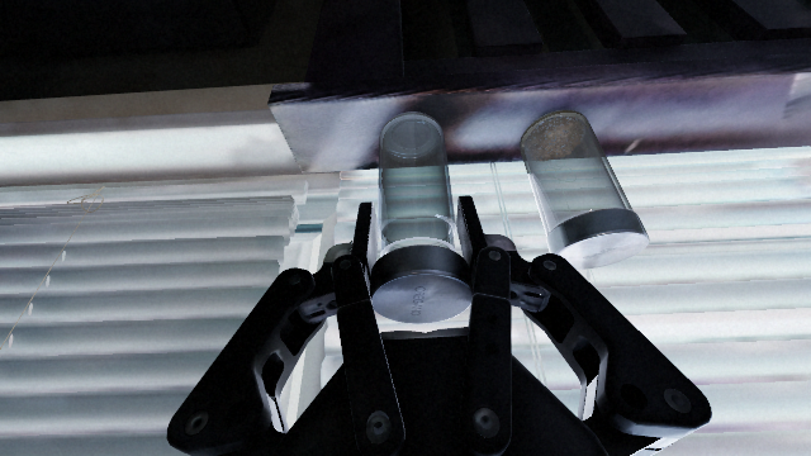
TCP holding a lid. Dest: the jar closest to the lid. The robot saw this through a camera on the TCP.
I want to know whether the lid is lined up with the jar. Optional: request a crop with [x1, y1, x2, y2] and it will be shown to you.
[330, 170, 510, 350]
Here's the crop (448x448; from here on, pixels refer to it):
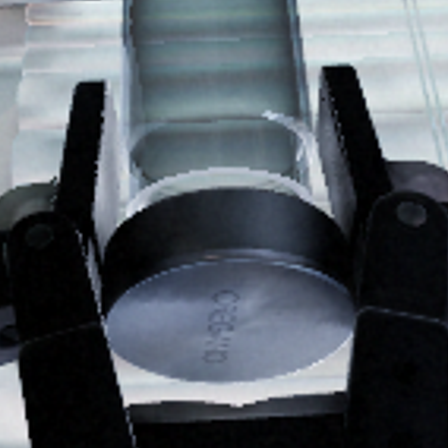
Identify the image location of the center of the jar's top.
x=220, y=213
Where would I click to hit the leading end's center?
x=225, y=262
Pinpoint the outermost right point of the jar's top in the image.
x=314, y=208
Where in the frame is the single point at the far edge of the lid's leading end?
x=228, y=322
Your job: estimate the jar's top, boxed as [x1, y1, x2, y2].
[128, 168, 314, 249]
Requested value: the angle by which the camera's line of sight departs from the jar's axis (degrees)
64 degrees
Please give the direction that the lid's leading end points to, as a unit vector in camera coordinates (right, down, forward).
[-0.02, -0.74, 0.67]
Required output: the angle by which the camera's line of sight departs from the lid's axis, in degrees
57 degrees
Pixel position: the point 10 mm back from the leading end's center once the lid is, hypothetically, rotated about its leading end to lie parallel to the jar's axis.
x=228, y=315
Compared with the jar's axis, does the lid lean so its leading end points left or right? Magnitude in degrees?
0 degrees
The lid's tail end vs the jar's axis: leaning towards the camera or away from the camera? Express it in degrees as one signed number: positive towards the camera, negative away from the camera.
11
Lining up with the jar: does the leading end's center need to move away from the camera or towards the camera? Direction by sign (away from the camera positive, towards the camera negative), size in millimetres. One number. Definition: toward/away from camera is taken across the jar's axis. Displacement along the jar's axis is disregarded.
13
